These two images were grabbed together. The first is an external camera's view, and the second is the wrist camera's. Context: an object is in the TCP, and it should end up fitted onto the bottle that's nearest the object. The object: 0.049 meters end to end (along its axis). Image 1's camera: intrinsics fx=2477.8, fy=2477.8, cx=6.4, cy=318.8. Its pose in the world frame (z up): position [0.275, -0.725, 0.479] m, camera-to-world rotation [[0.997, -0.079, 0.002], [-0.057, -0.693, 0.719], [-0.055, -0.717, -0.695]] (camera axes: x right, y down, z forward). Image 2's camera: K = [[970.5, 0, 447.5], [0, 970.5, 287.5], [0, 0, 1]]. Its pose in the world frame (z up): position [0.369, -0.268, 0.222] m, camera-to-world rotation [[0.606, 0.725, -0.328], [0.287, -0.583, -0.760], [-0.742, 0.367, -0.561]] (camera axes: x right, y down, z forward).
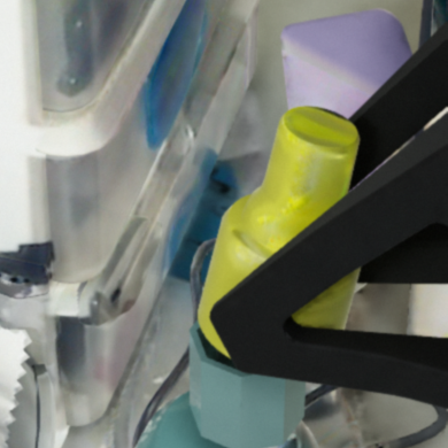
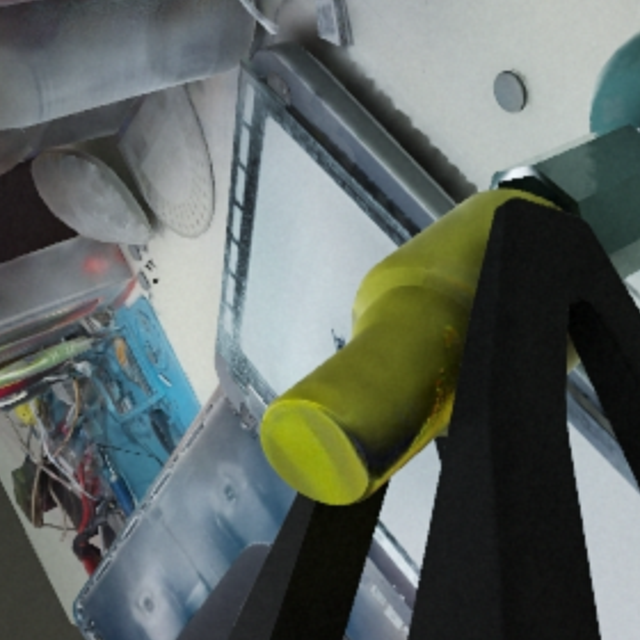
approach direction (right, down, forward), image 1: [0.06, 0.72, 0.70]
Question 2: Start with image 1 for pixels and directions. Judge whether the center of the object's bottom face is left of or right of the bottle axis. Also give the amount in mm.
right, 4.0 mm
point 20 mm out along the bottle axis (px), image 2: [436, 286]
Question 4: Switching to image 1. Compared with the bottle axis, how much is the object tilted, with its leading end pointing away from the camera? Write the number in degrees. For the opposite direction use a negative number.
-8
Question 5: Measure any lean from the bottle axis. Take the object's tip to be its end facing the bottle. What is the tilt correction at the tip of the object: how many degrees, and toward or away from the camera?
8° away from the camera
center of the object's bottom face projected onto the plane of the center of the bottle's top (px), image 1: [267, 343]
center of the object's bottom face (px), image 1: [267, 331]
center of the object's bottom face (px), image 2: [527, 274]
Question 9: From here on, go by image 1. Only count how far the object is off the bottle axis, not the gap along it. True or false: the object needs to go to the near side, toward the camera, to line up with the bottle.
False
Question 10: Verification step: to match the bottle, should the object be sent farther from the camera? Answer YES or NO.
YES
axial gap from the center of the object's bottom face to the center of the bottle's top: 3.4 mm
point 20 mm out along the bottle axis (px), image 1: [249, 262]
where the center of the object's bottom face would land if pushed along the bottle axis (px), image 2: [543, 267]
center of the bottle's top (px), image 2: [535, 238]
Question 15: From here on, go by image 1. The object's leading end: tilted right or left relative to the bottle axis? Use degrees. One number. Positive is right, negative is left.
-11
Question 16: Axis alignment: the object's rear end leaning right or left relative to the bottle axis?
right
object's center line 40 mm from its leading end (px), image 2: [361, 416]
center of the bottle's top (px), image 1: [248, 334]
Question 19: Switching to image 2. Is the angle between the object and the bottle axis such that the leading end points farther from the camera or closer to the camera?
farther
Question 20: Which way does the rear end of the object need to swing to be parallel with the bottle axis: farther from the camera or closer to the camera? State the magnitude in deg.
farther, 11°
